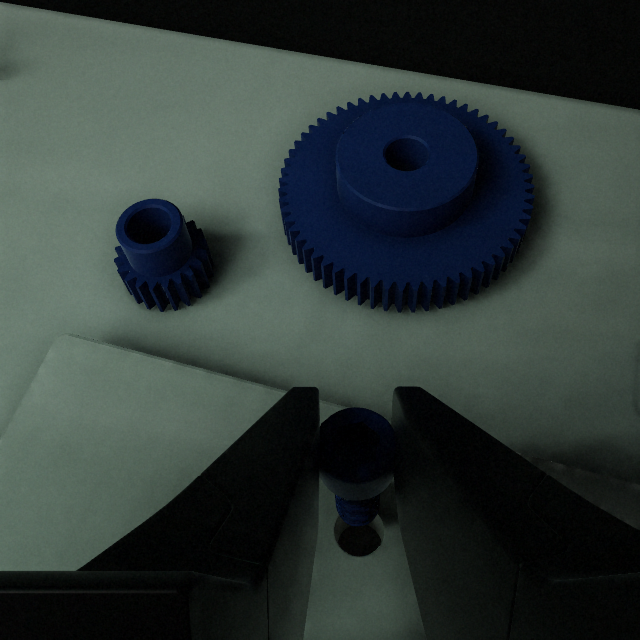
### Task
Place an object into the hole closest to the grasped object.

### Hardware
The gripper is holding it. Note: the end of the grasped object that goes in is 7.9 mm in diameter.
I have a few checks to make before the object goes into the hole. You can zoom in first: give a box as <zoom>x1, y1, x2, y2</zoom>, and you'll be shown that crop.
<zoom>280, 410, 440, 570</zoom>
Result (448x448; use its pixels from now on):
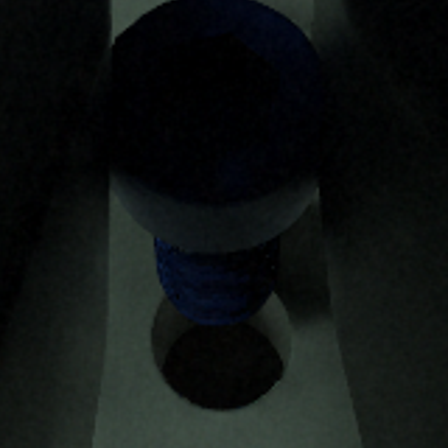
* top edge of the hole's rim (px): (219, 268)

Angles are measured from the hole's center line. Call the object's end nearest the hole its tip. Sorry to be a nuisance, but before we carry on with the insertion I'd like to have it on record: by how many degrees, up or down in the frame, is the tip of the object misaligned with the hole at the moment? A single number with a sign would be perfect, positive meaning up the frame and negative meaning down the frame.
-4°
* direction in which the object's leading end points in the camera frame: [0.05, 0.55, 0.84]
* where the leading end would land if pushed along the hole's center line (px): (218, 281)

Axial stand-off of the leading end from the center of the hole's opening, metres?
Hard to tell when looking along the axis: about 0.0000 to 0.0140 m. A look from the side would help.
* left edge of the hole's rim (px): (152, 338)

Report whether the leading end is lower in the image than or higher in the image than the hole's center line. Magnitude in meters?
higher, 0.0037 m

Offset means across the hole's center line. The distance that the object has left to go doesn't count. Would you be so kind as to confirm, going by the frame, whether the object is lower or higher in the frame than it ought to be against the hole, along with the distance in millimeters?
Higher, 3.7 mm
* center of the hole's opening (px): (221, 337)
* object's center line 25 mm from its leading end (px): (213, 114)
